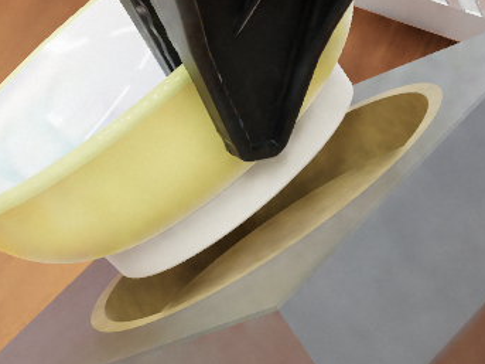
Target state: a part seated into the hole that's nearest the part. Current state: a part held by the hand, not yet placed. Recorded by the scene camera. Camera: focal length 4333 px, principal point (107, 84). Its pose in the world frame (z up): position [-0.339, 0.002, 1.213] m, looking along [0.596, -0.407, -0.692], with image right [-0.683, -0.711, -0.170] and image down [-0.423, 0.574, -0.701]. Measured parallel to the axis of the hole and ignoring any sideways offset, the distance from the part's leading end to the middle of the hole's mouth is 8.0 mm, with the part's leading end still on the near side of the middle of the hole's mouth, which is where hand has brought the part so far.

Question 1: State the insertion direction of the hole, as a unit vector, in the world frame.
[-0.62, 0.00, -0.78]
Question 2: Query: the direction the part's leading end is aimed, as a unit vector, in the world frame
[-0.62, -0.11, -0.78]
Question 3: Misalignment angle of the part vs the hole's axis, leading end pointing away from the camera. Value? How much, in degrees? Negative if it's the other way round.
3
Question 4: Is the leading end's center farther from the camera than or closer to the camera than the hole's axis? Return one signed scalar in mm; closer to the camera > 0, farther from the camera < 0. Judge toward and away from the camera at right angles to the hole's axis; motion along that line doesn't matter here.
-4.0
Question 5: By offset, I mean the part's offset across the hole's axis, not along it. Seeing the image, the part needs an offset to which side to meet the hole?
The right
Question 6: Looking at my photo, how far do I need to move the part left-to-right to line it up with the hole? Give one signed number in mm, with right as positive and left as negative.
+1.8 mm
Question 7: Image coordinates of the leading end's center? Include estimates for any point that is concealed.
(237, 179)
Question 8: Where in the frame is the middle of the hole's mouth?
(265, 205)
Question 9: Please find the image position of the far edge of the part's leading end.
(216, 149)
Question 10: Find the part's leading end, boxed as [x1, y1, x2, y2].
[121, 80, 354, 280]
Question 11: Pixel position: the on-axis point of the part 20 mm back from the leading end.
(182, 113)
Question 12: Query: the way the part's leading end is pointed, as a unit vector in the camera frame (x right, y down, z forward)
[0.63, 0.75, 0.21]
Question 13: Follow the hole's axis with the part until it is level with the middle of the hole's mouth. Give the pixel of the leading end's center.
(256, 207)
